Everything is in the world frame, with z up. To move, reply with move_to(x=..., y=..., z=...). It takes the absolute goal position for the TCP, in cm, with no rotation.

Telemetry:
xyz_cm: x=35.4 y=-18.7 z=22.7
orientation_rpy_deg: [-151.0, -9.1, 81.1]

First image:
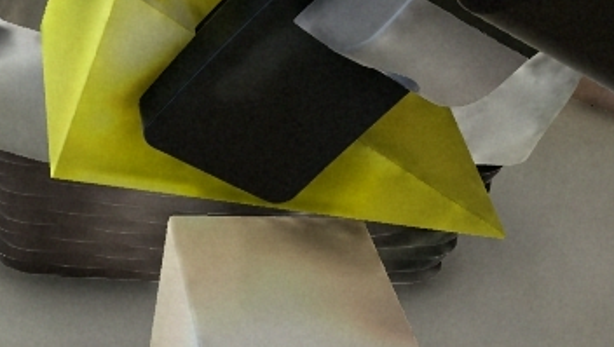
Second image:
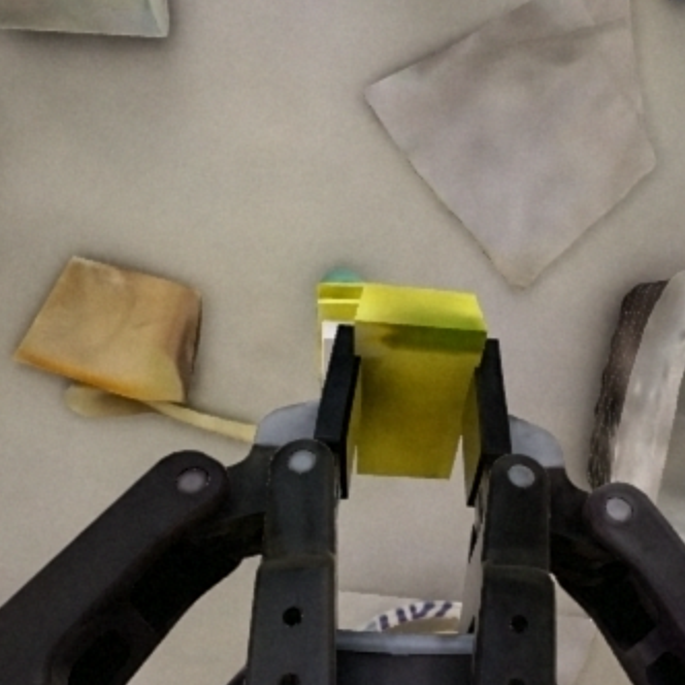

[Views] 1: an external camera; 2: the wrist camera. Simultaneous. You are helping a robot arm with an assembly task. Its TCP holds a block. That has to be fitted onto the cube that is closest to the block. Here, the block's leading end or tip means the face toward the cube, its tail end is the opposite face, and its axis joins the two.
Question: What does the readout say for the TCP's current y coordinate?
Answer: -18.7

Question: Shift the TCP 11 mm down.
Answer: move_to(x=35.4, y=-18.7, z=21.6)

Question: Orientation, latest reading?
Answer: [-151.0, -9.1, 81.1]
